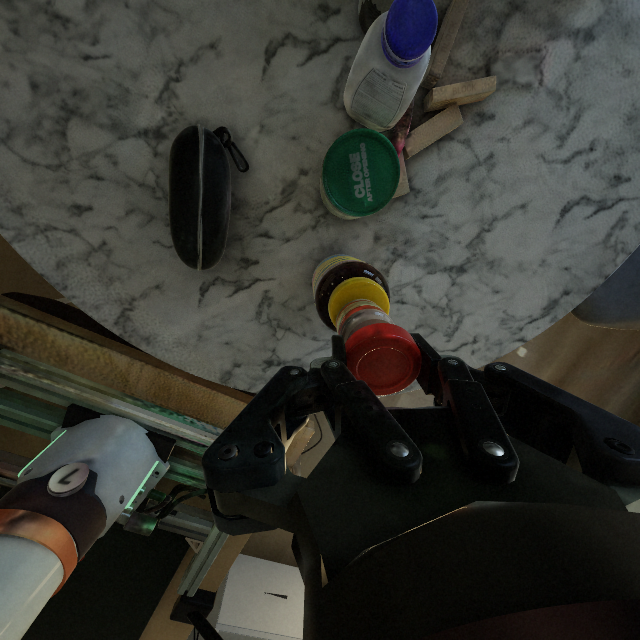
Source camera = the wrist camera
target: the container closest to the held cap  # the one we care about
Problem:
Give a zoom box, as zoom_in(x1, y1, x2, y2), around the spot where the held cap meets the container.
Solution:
zoom_in(290, 300, 420, 430)
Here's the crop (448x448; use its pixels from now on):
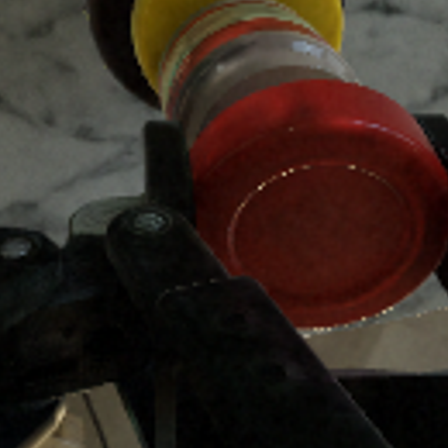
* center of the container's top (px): (286, 153)
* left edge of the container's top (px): (192, 155)
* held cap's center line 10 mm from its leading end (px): (315, 223)
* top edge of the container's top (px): (292, 64)
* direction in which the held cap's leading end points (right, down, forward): [0.02, -0.51, 0.86]
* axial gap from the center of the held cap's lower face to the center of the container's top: 33 mm
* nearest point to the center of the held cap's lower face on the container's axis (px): (331, 226)
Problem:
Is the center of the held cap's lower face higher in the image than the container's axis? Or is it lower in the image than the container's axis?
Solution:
higher
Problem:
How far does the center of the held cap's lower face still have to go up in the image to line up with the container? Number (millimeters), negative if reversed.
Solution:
-8
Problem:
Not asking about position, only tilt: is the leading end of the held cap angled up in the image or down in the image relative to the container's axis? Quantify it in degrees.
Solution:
up, 13°
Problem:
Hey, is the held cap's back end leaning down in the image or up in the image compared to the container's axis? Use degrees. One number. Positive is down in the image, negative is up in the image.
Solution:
13
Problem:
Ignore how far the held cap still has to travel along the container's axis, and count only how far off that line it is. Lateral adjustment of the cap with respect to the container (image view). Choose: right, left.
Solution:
Right
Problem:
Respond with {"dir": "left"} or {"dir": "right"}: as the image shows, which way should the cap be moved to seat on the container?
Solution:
{"dir": "right"}
